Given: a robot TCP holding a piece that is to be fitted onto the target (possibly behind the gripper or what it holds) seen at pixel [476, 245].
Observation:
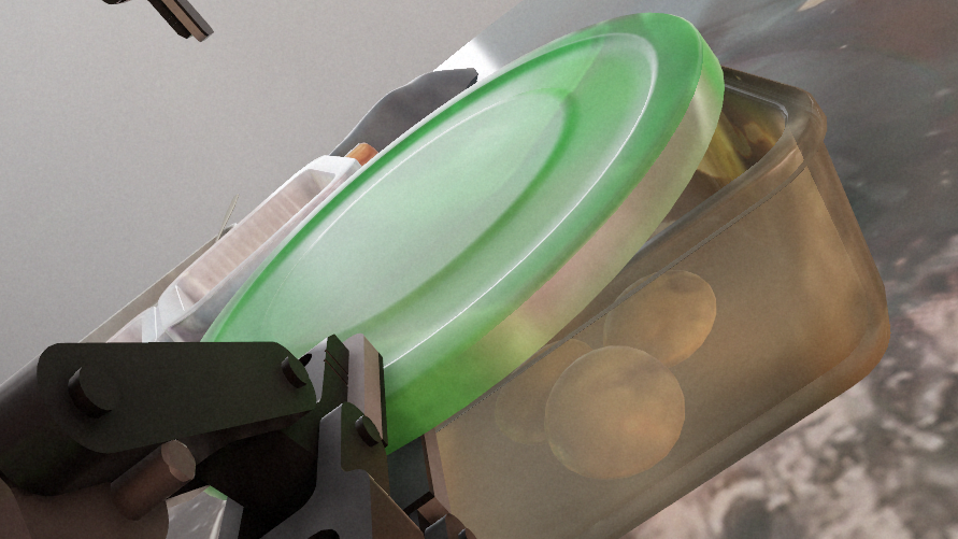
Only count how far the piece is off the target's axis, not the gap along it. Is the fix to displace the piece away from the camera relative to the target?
No

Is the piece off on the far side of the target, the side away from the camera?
Yes

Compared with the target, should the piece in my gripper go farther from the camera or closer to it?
It should go closer to the camera.

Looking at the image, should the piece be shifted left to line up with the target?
No

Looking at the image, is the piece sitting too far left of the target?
Yes
